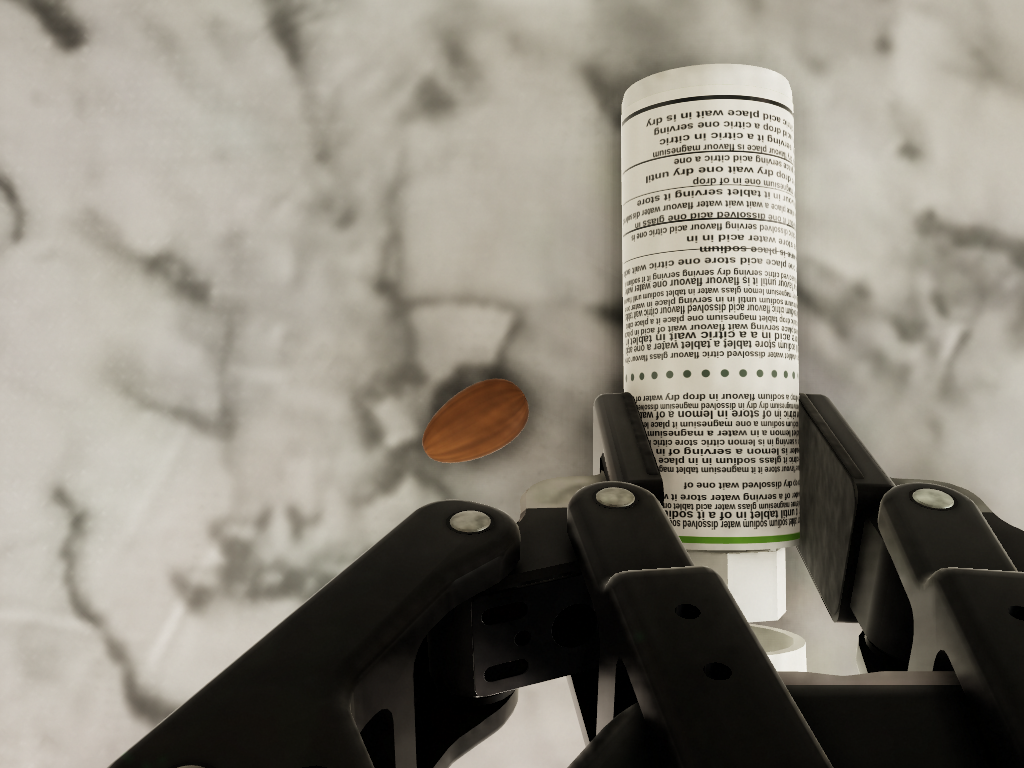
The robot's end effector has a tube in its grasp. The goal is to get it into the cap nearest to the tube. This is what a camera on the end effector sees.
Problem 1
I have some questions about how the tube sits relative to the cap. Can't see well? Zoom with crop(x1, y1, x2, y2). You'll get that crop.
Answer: crop(390, 150, 990, 750)
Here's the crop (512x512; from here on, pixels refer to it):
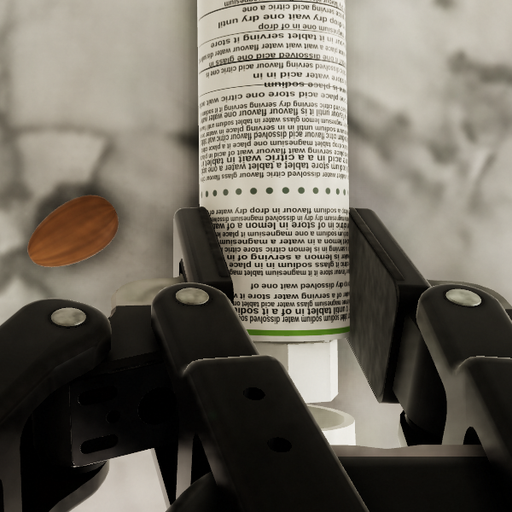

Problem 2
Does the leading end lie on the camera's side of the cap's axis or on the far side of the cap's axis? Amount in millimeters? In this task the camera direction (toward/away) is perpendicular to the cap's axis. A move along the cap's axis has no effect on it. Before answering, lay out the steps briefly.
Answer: Leading end at (276, 393), cap at (278, 415)
Gap along the axis ≈ 4.3 mm
Pushed straight in, it lands at (276, 416)
Its miss has a component of 0.4 px towards the camera
Scale that way ≈ 1.05 px/mm
Offset = 0.4 / 1.05 = 0.4 mm
Answer: camera's side, 0.4 mm

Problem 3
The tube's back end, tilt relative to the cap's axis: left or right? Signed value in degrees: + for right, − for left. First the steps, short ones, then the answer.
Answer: Leading end at (276, 393)
50 mm back along its center line: (272, 138)
If it were straight, that would be at (274, 138)
The difference has a component of 2.1 px left
At about 5.16 px/mm, that's 2.1 / 5.16 = 0.4 mm
Its back end leans asin(0.4 / 50) = 0° that way
Answer: 0
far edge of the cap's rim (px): (278, 403)
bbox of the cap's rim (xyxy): [214, 403, 344, 430]
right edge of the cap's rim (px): (345, 418)
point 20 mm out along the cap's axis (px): (277, 312)
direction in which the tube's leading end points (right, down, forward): [0.00, 1.00, -0.05]
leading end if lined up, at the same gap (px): (278, 393)
